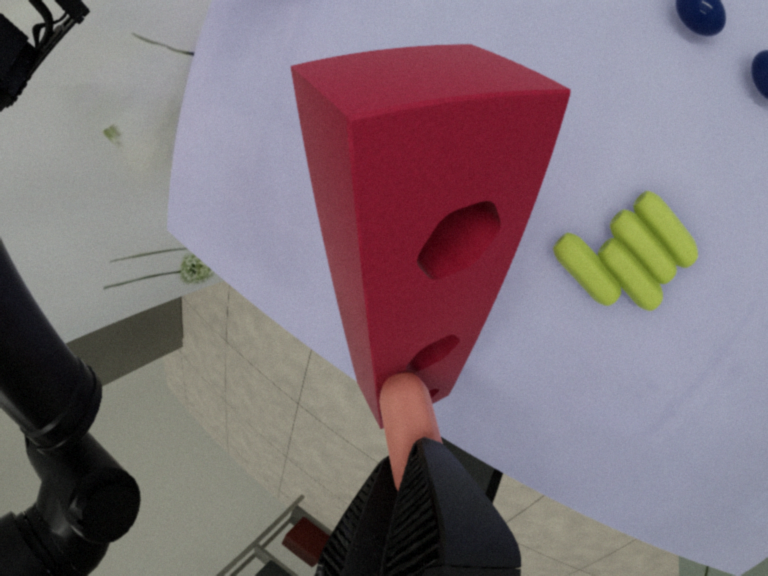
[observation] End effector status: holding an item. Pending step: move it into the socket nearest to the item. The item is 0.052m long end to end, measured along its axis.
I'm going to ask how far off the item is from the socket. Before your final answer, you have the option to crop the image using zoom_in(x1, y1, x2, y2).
zoom_in(290, 280, 500, 490)
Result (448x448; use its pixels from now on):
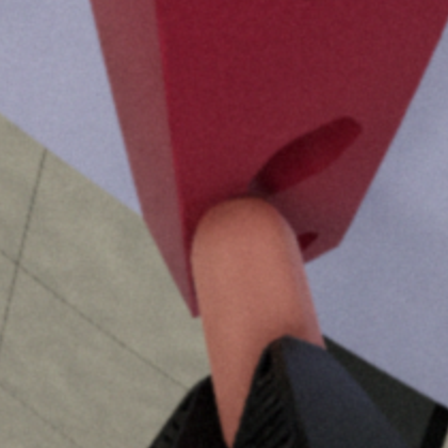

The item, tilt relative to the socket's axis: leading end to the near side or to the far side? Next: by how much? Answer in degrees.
10° to the far side

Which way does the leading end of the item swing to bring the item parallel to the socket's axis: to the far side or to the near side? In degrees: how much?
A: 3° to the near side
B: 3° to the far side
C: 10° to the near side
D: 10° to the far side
C

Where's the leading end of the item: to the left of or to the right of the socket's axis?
Left

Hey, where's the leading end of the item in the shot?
x=235, y=212

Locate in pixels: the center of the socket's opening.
x=306, y=158

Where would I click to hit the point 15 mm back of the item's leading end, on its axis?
x=250, y=281

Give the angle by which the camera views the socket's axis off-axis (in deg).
72

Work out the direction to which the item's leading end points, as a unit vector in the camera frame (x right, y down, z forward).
[-0.17, -0.73, 0.66]

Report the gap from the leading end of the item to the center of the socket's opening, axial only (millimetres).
1.8

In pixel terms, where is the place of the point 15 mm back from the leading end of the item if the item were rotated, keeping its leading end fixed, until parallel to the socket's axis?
x=271, y=276

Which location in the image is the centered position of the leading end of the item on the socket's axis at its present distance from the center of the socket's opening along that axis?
x=311, y=165

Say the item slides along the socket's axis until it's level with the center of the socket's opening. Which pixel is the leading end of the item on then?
x=231, y=204
